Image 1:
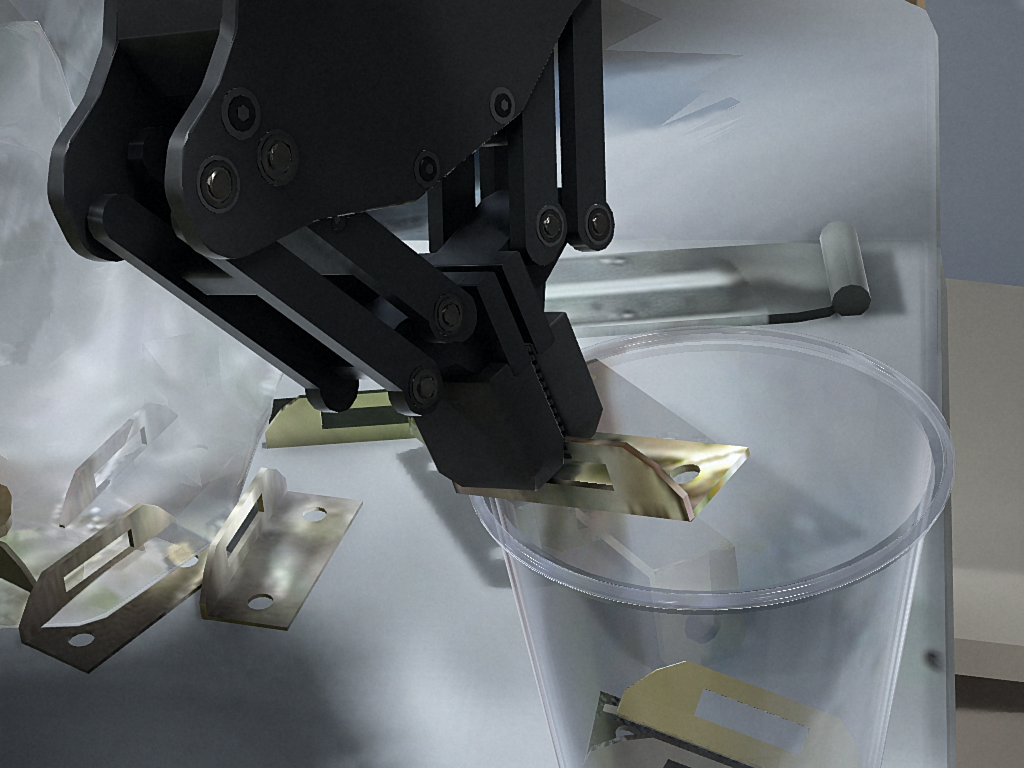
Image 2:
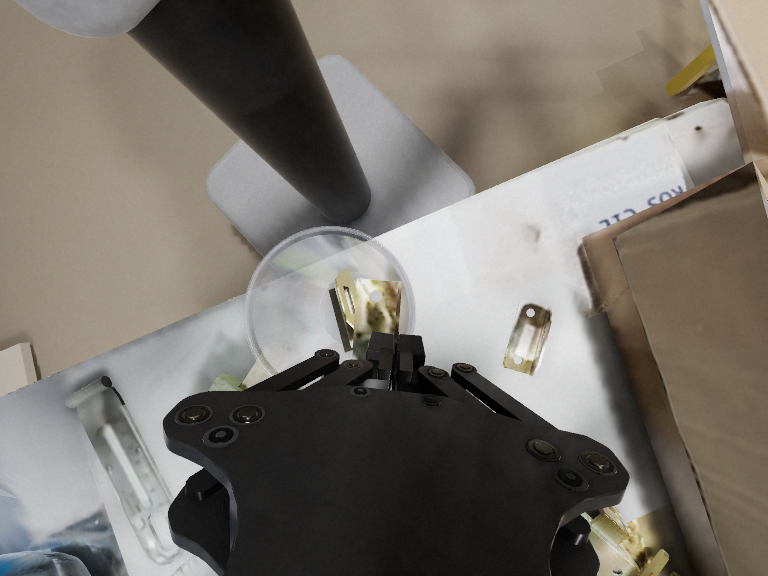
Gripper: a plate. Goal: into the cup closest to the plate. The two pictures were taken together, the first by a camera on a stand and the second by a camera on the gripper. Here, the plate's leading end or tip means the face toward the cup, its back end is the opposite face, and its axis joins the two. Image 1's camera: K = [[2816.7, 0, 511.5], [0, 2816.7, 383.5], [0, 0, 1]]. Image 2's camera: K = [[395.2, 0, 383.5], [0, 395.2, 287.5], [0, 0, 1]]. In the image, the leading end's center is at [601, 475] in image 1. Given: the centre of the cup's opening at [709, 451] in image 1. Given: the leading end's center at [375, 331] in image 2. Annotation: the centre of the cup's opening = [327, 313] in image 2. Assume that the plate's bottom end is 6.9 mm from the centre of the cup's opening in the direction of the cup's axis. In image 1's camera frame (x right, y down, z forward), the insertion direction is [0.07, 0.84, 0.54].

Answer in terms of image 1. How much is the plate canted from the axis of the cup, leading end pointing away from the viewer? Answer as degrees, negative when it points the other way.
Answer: -3
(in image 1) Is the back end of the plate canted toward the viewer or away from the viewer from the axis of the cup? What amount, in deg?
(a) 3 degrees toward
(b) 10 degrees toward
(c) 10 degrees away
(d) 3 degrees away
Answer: d
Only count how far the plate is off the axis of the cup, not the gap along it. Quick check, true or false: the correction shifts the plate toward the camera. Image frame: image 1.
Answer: False
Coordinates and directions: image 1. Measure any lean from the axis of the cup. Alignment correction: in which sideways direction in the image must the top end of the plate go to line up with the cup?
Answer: Right
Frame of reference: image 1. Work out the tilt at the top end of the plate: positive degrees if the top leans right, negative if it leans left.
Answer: -13°
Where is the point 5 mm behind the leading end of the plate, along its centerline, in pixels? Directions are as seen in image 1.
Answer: [591, 445]
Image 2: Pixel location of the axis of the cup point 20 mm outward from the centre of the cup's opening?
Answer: [314, 314]
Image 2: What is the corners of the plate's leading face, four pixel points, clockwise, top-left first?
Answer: [357, 277], [401, 281], [393, 382], [351, 379]
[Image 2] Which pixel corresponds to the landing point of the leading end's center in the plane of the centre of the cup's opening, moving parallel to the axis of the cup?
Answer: [377, 330]
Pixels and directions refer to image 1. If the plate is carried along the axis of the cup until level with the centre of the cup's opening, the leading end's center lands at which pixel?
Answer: [603, 515]
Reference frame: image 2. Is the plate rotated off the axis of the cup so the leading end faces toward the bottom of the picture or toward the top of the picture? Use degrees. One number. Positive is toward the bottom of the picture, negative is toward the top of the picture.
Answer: -13
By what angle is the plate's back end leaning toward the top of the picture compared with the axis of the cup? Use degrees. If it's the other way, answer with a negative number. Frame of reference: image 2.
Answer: -13
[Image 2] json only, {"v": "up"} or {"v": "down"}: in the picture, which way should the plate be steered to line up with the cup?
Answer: {"v": "up"}
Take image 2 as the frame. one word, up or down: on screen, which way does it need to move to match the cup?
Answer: up
